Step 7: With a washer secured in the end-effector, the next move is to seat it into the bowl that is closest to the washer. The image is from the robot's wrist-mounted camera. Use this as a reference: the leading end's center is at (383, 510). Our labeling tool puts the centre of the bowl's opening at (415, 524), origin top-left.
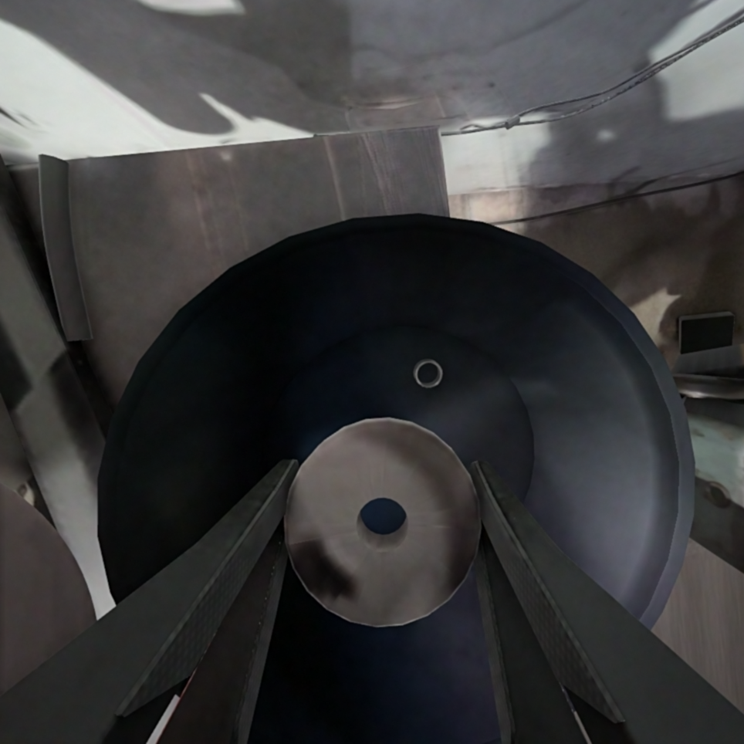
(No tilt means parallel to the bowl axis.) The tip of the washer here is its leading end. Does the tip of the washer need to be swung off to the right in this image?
No.
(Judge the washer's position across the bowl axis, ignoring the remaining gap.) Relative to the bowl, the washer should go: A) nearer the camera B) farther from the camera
B
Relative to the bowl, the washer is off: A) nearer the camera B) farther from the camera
A
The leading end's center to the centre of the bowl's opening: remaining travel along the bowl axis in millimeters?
6.6 mm
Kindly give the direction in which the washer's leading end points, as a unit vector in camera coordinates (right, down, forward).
[0.00, 0.09, 1.00]
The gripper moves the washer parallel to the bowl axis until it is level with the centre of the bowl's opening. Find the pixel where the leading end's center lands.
(383, 497)
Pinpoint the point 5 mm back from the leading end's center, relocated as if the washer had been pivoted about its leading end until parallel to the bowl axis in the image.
(384, 521)
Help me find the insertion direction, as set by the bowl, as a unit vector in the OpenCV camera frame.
[-0.06, -0.11, 0.99]
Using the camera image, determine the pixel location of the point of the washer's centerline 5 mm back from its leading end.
(382, 517)
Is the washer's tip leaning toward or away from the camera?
It's leaning away from the camera.
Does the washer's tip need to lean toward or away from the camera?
It needs to lean toward the camera.
